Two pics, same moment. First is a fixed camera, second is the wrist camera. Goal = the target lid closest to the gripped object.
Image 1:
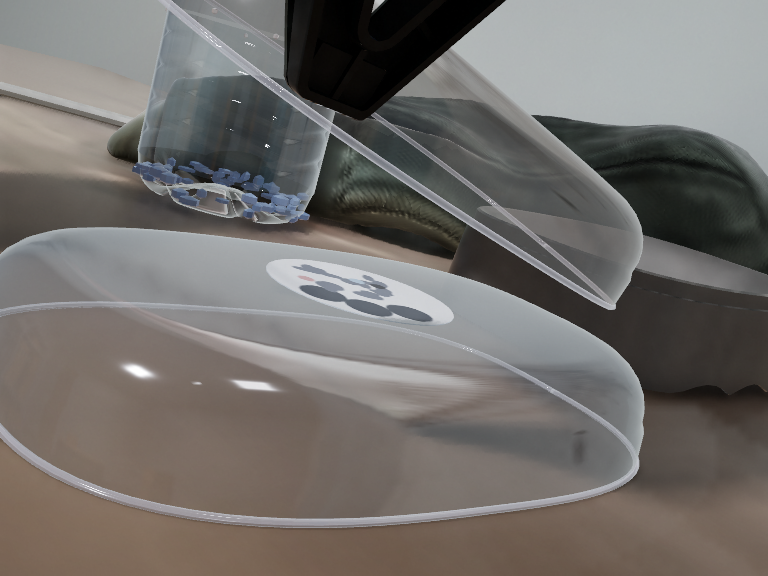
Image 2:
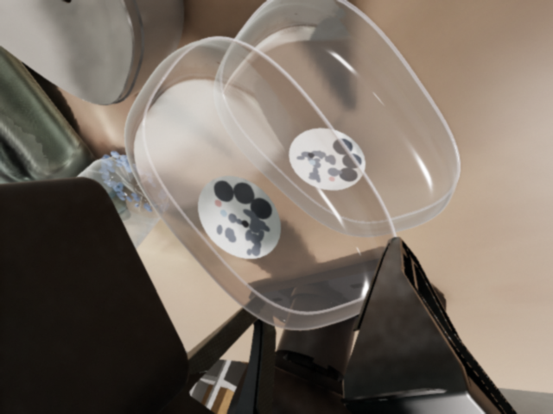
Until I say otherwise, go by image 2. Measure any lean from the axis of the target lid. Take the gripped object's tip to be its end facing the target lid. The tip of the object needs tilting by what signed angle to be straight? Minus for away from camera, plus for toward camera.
+20°
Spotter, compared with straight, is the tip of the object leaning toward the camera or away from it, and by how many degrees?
Away from the camera, 20°
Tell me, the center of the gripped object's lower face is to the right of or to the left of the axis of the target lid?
Left
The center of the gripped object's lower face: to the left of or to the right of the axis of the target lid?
Left
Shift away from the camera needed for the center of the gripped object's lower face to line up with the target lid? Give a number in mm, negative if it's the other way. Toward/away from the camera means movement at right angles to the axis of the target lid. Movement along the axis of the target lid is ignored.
-13
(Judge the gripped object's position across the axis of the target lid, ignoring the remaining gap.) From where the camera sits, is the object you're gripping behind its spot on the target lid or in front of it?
Behind
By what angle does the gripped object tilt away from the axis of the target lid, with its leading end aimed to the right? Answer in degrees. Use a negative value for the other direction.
8
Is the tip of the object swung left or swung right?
It's swung right.
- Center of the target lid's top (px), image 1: [359, 289]
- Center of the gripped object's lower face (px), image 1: [385, 141]
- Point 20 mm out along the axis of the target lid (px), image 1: [386, 191]
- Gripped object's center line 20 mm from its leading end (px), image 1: [441, 65]
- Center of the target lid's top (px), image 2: [325, 162]
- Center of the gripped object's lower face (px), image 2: [260, 198]
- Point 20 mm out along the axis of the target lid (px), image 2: [314, 189]
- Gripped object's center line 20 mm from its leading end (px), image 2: [240, 217]
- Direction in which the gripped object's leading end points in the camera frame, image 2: [0.37, -0.42, 0.83]
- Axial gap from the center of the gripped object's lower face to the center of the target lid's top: 28 mm
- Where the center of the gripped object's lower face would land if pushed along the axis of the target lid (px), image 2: [279, 161]
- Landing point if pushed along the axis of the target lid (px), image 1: [352, 262]
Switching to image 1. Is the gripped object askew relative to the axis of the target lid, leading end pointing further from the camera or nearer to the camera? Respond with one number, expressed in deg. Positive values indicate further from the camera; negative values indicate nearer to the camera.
1
